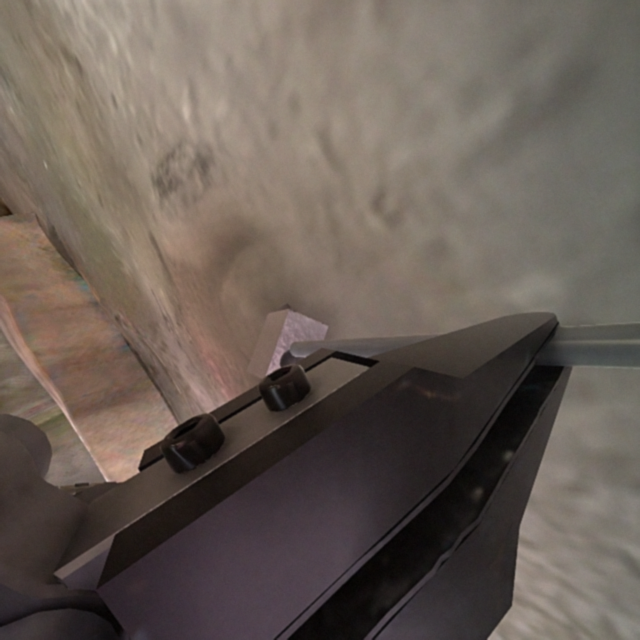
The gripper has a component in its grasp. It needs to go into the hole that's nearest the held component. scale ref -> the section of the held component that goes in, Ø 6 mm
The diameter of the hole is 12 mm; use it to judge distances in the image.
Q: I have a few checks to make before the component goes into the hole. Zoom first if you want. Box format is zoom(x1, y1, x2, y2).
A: zoom(220, 270, 350, 400)
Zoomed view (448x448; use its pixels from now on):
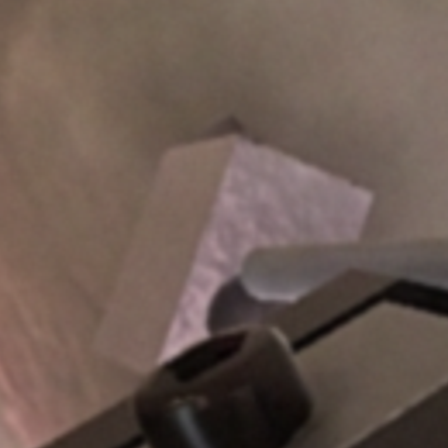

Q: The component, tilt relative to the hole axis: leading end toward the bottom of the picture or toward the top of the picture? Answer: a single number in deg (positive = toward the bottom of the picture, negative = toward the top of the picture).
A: +4

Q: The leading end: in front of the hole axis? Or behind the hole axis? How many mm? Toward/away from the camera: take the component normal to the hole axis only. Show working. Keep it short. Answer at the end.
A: Leading end at (258, 272), hole at (250, 319)
Gap along the axis ≈ 15.1 mm
Pushed straight in, it lands at (215, 267)
Its miss has a component of 43.3 px toward the viewer
Scale that way ≈ 7.33 px/mm
Offset = 43.3 / 7.33 = 5.9 mm
=> 5.9 mm in front

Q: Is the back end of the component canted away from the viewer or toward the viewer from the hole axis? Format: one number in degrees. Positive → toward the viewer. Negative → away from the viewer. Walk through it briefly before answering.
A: Leading end at (258, 272)
30 mm back along its center line: (415, 270)
If it were straight, that would be at (382, 286)
The difference has a component of 31.3 px away from the viewer
At about 9.82 px/mm, that's 31.3 / 9.82 = 3.2 mm
Its back end leans asin(3.2 / 30) = 6° that way, so its leading end points toward the viewer
=> -6

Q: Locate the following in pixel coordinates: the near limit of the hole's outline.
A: (206, 312)

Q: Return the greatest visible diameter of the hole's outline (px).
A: 94

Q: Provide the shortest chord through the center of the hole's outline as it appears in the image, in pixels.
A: 84

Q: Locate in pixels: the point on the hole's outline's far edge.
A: (292, 326)

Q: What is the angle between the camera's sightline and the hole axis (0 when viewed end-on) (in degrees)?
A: 21

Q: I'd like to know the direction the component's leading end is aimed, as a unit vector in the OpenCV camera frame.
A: [-0.54, 0.09, 0.84]
